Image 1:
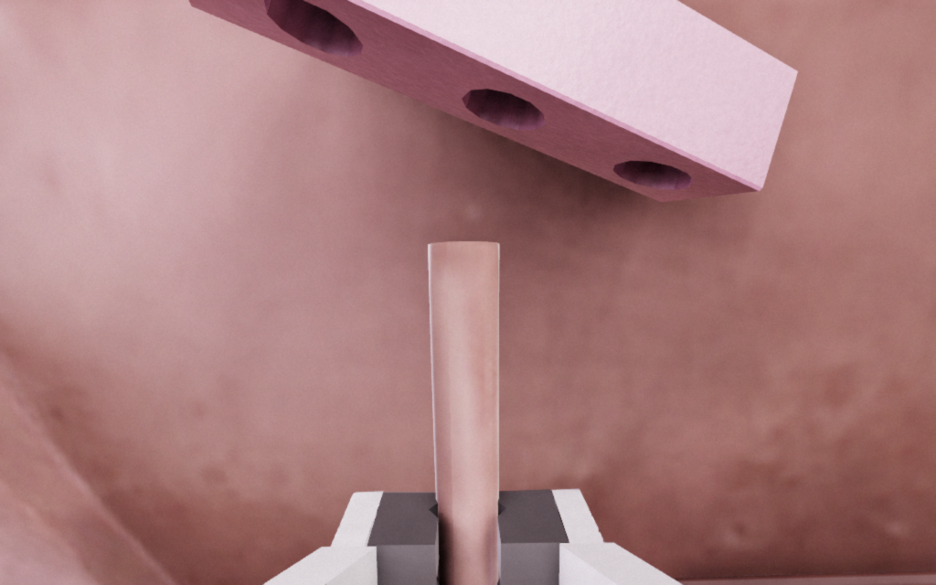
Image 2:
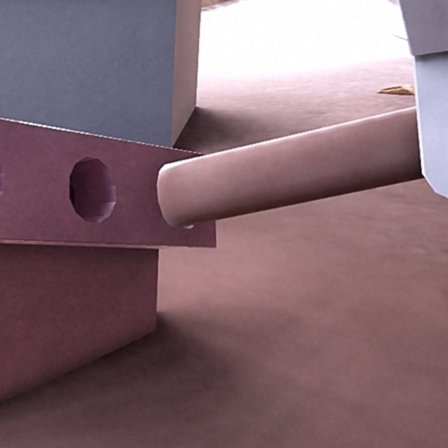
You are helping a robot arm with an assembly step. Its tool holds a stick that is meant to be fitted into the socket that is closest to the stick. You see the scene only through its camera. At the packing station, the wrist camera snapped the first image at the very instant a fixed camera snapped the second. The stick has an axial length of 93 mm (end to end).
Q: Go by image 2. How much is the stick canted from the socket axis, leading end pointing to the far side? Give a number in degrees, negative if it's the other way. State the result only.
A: -17

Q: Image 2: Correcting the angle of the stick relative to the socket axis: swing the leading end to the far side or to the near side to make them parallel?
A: Far side

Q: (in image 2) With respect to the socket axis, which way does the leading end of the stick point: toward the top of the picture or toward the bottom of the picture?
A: Down

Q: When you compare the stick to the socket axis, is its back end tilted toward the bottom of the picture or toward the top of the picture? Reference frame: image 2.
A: Up

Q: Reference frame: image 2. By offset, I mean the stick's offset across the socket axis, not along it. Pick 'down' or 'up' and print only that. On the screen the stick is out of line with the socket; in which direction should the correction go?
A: up

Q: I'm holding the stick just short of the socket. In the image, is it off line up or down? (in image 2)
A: down

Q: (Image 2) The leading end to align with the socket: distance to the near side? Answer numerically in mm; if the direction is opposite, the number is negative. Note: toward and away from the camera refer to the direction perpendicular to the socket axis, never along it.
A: +0.4
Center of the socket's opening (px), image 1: [503, 111]
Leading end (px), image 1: [463, 244]
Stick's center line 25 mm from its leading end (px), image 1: [465, 394]
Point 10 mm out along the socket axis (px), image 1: [485, 171]
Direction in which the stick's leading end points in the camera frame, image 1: [-0.01, -1.00, -0.02]
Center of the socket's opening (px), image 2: [92, 189]
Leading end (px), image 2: [171, 196]
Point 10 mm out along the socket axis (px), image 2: [124, 185]
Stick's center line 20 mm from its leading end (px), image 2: [281, 179]
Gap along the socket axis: 21.7 mm
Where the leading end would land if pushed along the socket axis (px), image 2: [96, 204]
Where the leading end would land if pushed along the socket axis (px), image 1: [501, 118]

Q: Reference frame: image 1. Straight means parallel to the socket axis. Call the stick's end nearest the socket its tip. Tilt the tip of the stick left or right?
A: Right

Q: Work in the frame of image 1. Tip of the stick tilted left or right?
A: Left

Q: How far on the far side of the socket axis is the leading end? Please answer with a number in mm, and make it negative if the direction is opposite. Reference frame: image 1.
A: +3.3
